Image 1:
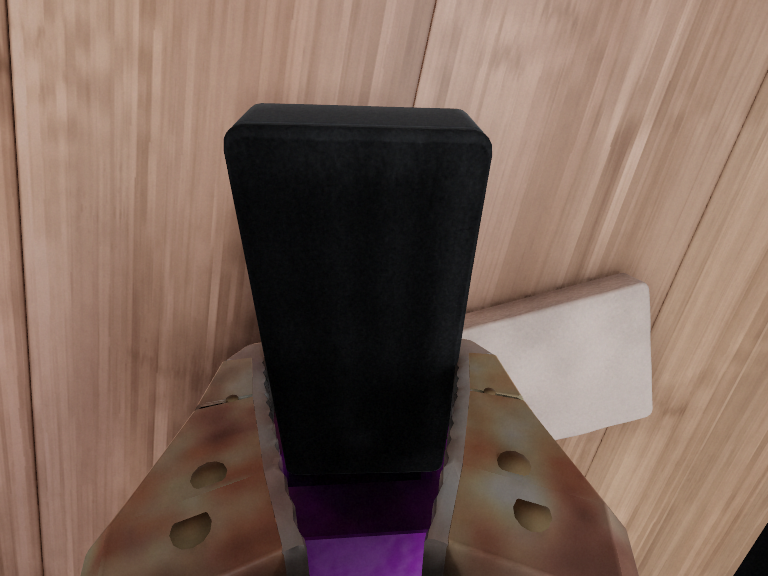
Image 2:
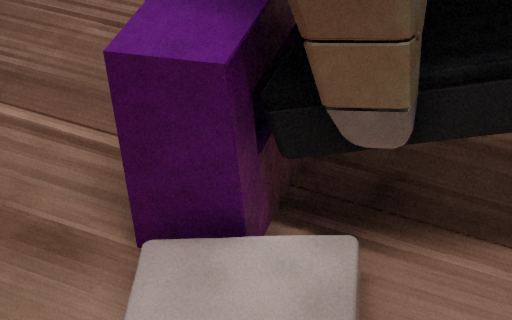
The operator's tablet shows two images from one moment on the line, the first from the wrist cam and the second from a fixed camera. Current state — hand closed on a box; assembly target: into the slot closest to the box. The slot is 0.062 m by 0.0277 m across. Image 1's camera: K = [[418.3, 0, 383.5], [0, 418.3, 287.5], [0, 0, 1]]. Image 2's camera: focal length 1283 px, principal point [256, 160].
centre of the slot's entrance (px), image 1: [354, 458]
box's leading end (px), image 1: [365, 446]
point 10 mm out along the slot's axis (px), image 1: [353, 438]
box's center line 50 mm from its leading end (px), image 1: [365, 359]
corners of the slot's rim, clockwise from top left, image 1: [284, 439], [422, 432], [433, 479], [274, 487]
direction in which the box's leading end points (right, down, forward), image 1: [-0.02, 0.82, 0.57]
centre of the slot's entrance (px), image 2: [282, 80]
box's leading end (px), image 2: [293, 88]
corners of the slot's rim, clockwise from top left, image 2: [304, 9], [309, 70], [258, 156], [251, 92]
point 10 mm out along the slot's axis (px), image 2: [307, 83]
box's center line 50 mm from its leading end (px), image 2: [419, 70]
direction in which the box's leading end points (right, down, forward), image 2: [-0.88, 0.10, 0.46]
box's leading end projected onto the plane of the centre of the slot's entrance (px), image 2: [278, 86]
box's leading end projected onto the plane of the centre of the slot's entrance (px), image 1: [365, 457]

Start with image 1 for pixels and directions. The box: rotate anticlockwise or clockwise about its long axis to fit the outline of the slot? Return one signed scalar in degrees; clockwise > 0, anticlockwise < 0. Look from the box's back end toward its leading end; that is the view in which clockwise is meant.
-1

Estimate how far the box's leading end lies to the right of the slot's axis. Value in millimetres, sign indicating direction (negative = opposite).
5

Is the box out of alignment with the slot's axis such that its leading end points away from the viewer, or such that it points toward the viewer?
away

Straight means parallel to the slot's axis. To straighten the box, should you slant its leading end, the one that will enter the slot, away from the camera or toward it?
toward

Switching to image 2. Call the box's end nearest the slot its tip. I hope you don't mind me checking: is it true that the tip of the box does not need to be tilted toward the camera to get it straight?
No

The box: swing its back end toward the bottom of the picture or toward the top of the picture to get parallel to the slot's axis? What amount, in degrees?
down, 13°

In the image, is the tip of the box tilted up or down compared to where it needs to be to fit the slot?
down
